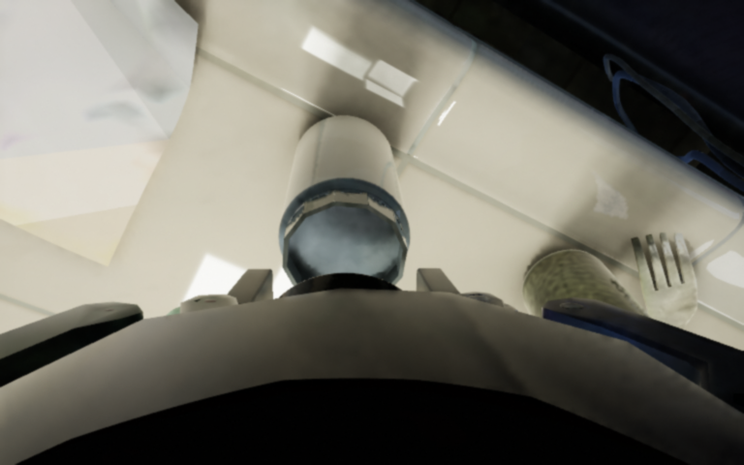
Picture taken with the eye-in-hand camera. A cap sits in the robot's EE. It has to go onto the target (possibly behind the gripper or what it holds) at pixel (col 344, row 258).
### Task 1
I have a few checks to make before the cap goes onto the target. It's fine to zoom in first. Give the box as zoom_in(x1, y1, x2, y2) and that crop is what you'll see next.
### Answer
zoom_in(210, 135, 540, 465)
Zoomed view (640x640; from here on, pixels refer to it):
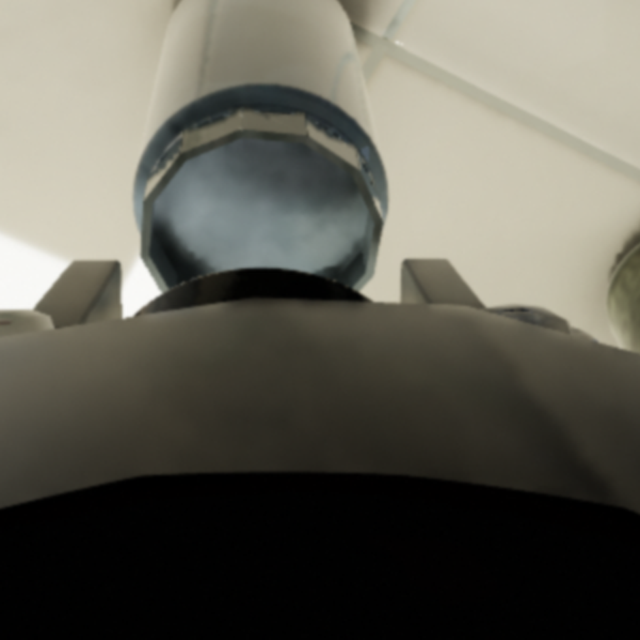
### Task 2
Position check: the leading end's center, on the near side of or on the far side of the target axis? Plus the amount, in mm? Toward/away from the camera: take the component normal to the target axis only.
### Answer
7 mm to the far side
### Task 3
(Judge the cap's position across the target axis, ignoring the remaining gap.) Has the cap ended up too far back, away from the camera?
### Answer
Yes
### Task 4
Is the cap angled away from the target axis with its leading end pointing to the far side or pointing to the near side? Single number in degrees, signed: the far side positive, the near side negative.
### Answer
-0.8
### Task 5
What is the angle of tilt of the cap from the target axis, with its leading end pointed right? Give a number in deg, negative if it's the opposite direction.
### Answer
0.7
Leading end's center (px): (261, 404)
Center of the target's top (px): (261, 239)
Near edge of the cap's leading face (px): (260, 265)
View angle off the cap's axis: 40.0°
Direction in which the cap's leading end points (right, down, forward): [-0.04, -0.48, 0.88]
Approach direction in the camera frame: [-0.05, -0.47, 0.88]
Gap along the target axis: 31 mm
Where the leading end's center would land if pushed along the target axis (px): (260, 278)
